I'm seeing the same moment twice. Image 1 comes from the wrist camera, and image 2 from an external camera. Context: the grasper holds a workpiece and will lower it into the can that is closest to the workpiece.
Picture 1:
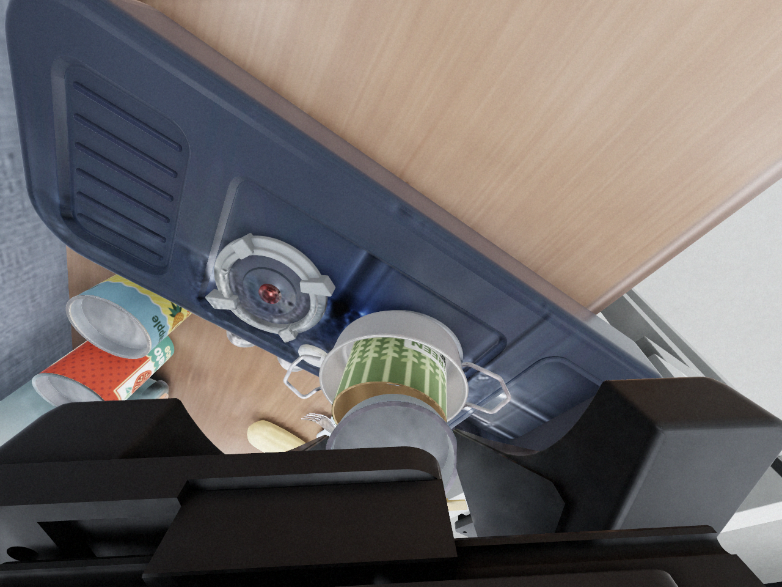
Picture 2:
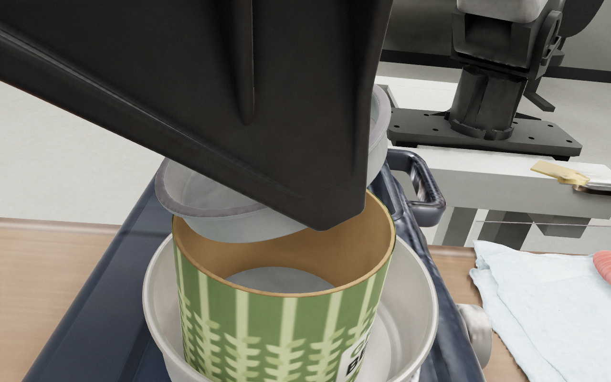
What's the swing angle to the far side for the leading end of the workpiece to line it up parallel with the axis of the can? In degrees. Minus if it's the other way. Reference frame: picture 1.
-22.6
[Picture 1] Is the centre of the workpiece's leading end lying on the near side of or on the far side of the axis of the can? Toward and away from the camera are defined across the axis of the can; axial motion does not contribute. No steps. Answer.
near side
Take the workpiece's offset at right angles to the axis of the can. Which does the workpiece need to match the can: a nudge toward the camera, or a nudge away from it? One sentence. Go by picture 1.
It needs a nudge away from the camera.
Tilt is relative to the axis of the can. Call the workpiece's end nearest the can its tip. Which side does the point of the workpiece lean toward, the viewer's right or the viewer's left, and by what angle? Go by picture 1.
The viewer's left, 6.8°
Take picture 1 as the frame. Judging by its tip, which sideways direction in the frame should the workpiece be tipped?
Right
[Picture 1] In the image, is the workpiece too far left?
No
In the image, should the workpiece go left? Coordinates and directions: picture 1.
Yes
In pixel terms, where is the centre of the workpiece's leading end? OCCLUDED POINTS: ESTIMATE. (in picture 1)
(391, 446)
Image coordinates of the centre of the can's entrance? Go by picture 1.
(388, 420)
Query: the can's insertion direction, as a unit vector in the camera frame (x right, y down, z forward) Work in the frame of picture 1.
[0.13, -0.55, 0.83]
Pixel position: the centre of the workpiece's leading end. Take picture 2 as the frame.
(281, 166)
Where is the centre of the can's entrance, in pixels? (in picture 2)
(286, 215)
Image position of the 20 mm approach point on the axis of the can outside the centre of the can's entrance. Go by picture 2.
(291, 153)
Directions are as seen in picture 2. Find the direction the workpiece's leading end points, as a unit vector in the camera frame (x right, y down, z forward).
[0.31, 0.77, 0.56]
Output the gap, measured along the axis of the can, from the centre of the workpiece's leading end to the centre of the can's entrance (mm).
14.2
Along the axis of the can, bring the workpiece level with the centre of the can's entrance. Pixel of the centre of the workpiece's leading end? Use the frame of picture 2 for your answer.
(279, 208)
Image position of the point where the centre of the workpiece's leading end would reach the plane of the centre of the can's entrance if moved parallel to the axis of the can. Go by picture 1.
(395, 421)
